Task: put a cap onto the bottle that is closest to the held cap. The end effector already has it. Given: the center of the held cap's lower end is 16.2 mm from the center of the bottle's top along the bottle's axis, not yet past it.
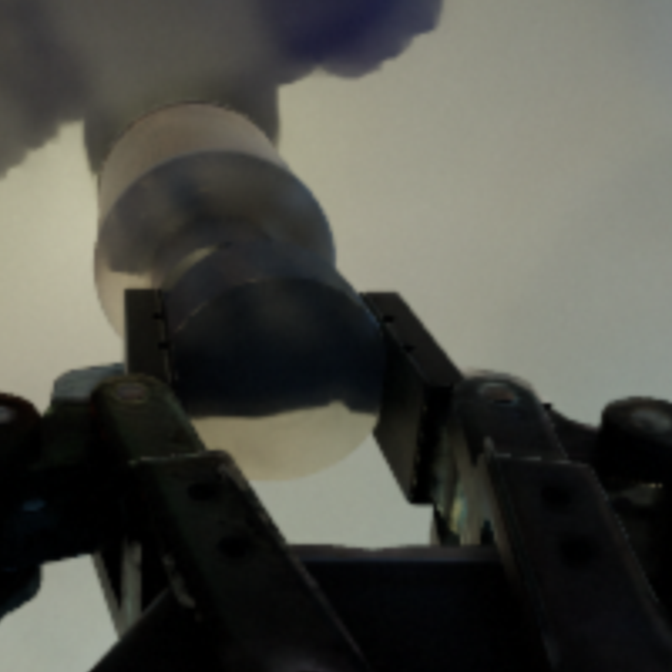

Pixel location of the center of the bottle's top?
(228, 313)
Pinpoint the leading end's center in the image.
(258, 334)
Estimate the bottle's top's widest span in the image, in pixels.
152 px
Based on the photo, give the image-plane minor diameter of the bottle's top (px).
137 px
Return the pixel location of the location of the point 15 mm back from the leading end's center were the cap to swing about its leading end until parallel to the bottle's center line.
(272, 371)
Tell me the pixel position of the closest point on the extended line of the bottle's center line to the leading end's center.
(239, 348)
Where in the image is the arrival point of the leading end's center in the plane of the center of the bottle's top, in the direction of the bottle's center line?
(246, 300)
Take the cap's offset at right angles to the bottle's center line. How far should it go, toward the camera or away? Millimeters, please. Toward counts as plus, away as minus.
-1.6 mm
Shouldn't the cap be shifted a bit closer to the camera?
No
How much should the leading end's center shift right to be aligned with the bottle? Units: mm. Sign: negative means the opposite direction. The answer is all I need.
-4.3
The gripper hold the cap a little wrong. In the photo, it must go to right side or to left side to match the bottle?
Left side
